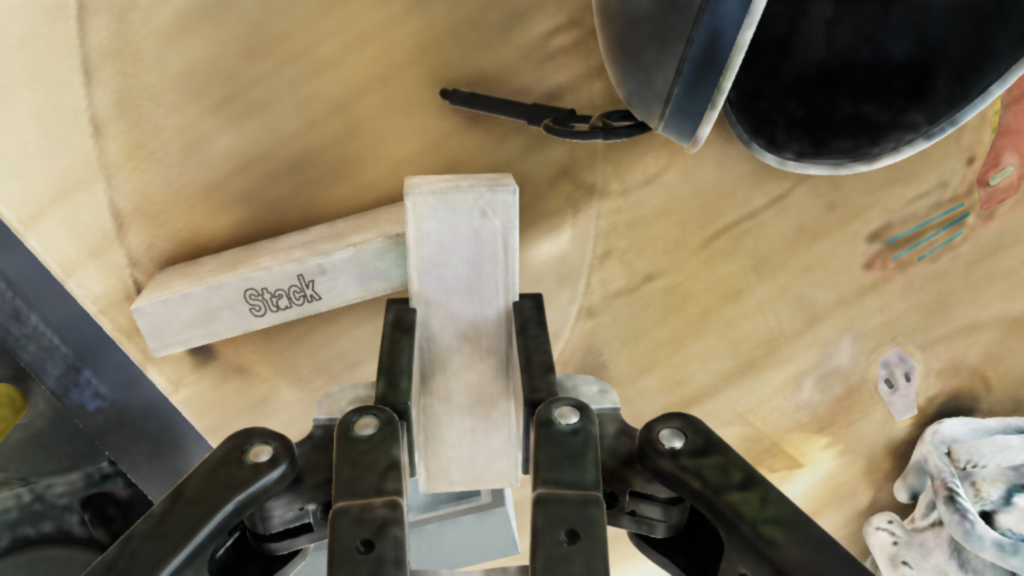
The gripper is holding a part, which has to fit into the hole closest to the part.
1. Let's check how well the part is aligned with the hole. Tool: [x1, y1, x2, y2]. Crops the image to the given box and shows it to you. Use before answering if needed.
[210, 16, 770, 576]
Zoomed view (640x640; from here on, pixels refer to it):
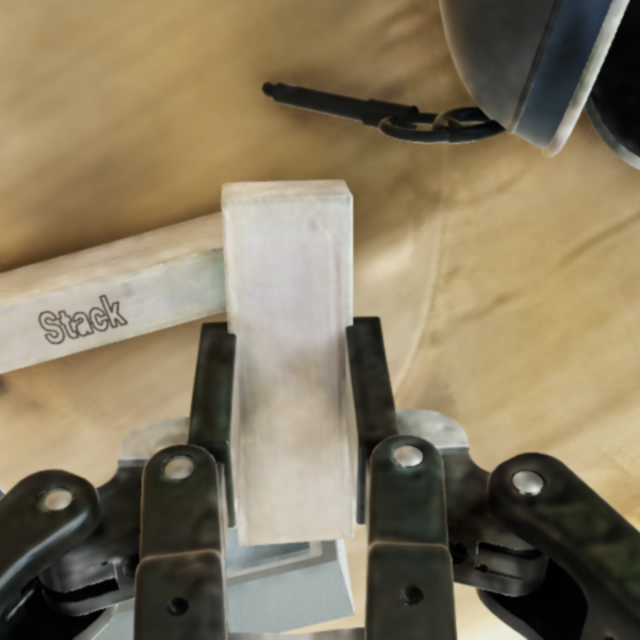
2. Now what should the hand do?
Tilt the part's tail end 13° left and 3° toward the camera, pivoting on its leading end. Move the part 9.8 mm left and 15.5 mm away from the camera. Then guide it straight in.
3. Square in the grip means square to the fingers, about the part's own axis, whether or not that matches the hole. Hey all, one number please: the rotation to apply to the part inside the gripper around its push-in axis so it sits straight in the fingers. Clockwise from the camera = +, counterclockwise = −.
3°
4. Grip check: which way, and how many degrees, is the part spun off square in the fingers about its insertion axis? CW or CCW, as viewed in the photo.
CCW 3°
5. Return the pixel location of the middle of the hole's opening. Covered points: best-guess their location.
(256, 544)
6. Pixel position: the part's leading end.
(294, 524)
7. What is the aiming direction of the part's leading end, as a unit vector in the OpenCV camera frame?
[0.01, 0.94, 0.34]
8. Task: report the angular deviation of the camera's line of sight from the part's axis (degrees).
57
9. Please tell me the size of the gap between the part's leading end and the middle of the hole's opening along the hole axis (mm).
13.2
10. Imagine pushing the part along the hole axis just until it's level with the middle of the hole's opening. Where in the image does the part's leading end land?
(308, 570)
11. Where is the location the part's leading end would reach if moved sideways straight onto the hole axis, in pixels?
(241, 500)
